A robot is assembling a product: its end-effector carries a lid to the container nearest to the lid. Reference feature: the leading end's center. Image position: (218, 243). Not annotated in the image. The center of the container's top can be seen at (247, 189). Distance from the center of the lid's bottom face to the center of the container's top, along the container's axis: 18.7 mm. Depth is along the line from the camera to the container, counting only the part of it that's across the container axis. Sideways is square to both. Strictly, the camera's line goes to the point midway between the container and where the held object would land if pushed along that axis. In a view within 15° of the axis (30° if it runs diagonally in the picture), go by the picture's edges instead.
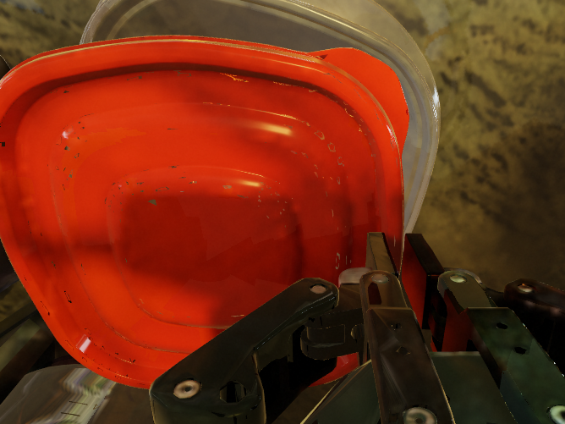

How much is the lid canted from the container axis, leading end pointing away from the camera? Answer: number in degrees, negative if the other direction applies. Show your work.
Leading end at (218, 243)
10 mm back along its center line: (213, 256)
If it were straight, that would be at (213, 254)
The difference has a component of 2.0 px away from the camera
At about 2.25 px/mm, that's 2.0 / 2.25 = 0.9 mm
Its back end leans asin(0.9 / 10) = 5° that way, so its leading end points toward the camera
Answer: -5
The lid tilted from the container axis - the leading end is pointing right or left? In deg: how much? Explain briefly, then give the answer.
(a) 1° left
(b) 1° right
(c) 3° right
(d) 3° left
Leading end at (218, 243)
10 mm back along its center line: (213, 256)
If it were straight, that would be at (213, 254)
The difference has a component of 1.3 px right
At about 2.62 px/mm, that's 1.3 / 2.62 = 0.5 mm
Its back end leans asin(0.5 / 10) = 3° that way, so its leading end points left
Answer: d
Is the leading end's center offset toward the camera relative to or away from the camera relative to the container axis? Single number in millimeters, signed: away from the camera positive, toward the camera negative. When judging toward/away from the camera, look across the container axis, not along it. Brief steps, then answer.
Leading end at (218, 243), container at (247, 189)
Gap along the axis ≈ 18.7 mm
Pushed straight on, it lands at (227, 226)
Its miss has a component of 42.8 px away from the camera
Scale that way ≈ 2.08 px/mm
Offset = 42.8 / 2.08 = 20.6 mm
Answer: +20.6
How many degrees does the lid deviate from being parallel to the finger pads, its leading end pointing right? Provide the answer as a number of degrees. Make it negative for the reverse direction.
0
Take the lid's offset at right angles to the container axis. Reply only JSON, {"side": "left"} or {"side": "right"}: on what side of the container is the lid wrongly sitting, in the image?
{"side": "left"}
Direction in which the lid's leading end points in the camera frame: [-0.02, -0.50, 0.86]
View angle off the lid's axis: 33°
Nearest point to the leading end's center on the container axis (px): (241, 203)
